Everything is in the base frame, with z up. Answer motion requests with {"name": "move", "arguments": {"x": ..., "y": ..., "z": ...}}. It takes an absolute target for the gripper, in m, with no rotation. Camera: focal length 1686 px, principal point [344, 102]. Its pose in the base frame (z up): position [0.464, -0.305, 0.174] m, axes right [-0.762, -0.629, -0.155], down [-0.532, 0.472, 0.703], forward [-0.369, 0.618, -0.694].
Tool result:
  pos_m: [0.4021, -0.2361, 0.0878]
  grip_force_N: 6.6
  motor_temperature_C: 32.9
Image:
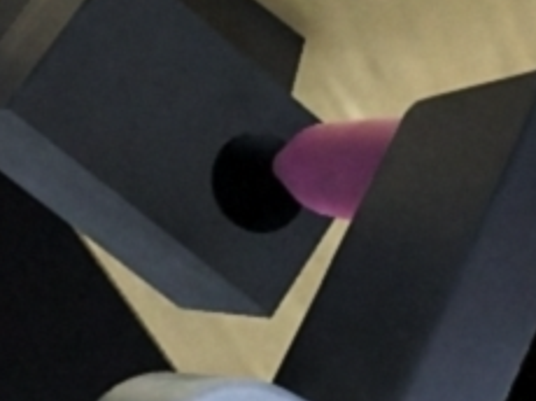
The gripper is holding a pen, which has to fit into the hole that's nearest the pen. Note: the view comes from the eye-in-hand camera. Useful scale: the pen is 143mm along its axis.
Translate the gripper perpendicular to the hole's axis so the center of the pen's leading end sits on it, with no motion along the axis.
{"name": "move", "arguments": {"x": 0.3998, "y": -0.2359, "z": 0.0881}}

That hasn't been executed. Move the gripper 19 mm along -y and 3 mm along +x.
{"name": "move", "arguments": {"x": 0.4051, "y": -0.2551, "z": 0.0878}}
